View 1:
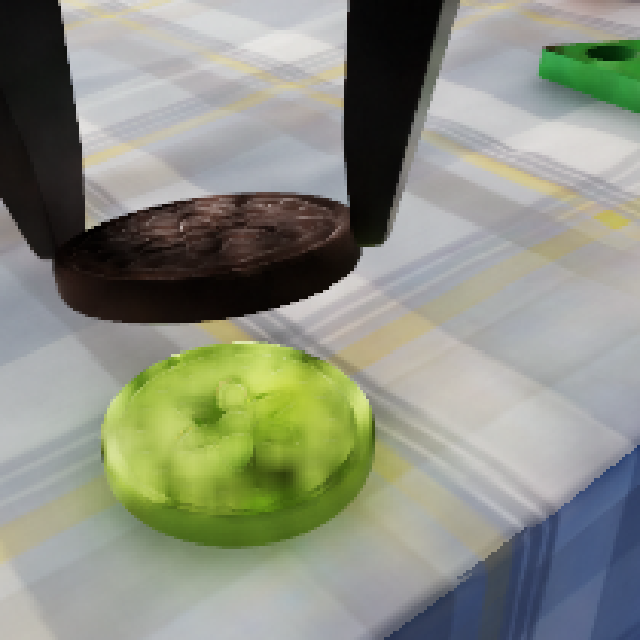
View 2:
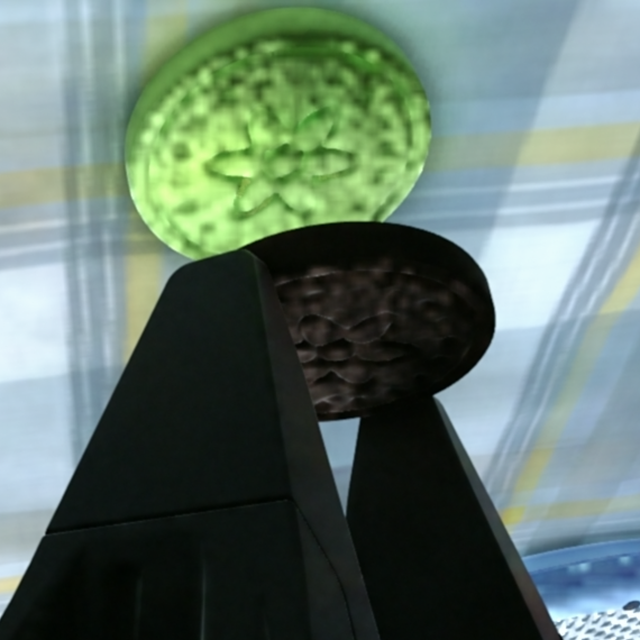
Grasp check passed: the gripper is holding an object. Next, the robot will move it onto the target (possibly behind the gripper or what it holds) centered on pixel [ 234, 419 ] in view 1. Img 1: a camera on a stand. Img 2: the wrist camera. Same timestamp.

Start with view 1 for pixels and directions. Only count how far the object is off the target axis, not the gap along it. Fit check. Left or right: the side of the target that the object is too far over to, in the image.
Left

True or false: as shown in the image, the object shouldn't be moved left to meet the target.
True

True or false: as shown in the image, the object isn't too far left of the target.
False

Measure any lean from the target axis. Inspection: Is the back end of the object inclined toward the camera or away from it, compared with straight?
The back end is inclined 12° away from the camera.

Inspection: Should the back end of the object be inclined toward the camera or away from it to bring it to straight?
The back end should be inclined 12° toward the camera.

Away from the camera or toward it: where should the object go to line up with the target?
Toward it

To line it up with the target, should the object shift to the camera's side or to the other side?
the camera's side

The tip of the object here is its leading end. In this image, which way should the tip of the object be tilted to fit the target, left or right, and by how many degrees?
Left, 4 degrees
